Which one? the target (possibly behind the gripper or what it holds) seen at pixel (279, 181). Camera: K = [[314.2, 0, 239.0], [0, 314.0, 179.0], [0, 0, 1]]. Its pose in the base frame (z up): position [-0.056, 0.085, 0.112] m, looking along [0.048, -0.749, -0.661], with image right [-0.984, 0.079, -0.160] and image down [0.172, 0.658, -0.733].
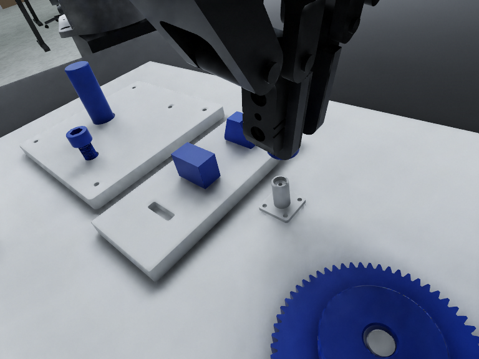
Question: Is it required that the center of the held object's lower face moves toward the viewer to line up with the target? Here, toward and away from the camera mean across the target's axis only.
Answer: yes
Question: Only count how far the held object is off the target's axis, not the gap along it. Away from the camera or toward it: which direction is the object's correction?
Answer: Toward the camera.
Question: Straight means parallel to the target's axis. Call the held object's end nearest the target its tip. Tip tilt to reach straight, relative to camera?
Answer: 4° toward the camera.
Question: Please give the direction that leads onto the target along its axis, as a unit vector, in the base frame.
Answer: [0.00, 0.00, -1.00]
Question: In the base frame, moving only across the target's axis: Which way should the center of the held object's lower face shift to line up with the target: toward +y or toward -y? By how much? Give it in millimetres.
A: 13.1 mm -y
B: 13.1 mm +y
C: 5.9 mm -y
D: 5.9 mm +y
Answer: D
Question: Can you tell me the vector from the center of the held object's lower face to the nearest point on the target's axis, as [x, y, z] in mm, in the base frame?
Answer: [3.4, 5.9, 0.0]
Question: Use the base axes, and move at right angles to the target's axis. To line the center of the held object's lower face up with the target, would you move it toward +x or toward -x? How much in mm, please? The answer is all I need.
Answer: 3.4 mm +x
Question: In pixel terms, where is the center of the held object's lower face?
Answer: [282, 149]
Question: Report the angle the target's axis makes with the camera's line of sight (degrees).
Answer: 47
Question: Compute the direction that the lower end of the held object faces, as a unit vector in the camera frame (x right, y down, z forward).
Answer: [0.11, 0.68, 0.72]
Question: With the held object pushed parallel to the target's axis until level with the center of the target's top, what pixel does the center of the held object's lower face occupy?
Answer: [284, 171]
